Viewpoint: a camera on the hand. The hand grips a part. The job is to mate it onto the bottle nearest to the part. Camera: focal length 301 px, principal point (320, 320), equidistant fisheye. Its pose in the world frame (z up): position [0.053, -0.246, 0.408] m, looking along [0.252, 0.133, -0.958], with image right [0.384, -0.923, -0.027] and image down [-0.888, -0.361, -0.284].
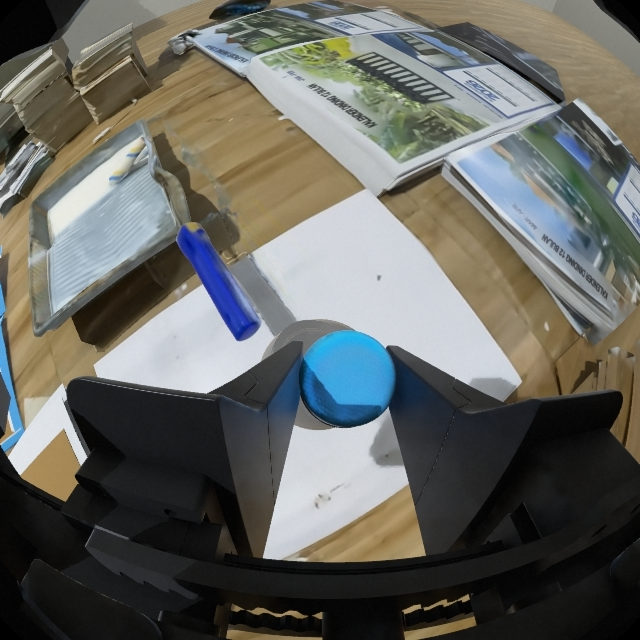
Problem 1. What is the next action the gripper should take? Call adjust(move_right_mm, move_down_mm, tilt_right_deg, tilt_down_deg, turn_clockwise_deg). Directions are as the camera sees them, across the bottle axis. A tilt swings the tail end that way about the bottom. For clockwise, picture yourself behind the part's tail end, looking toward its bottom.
adjust(-13.1, -12.1, -4, 3, 0)
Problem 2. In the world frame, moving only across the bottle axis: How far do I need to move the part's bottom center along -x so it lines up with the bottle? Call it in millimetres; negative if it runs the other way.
-6.1
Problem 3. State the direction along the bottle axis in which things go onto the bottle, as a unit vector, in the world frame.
[0.00, 0.00, -1.00]
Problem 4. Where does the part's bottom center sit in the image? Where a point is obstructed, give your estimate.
(343, 383)
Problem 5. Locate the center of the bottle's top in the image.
(307, 352)
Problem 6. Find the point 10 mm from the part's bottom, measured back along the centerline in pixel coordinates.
(347, 379)
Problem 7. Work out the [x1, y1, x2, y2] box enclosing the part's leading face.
[298, 341, 386, 427]
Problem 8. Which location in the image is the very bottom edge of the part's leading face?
(344, 428)
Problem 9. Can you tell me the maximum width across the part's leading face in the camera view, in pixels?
88 px
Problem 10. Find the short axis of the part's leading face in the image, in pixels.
86 px
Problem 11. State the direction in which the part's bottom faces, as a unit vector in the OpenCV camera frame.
[-0.05, 0.34, 0.94]
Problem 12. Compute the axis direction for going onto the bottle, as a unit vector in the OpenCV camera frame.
[0.03, 0.28, 0.96]
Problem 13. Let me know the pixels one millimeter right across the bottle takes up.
2.7
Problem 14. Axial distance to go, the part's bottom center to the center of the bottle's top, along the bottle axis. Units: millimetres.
Hard to tell from nearly end-on: roughly 0 to 11 mm. A look from the side would settle it.
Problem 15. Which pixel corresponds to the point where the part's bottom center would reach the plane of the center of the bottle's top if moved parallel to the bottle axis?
(343, 384)
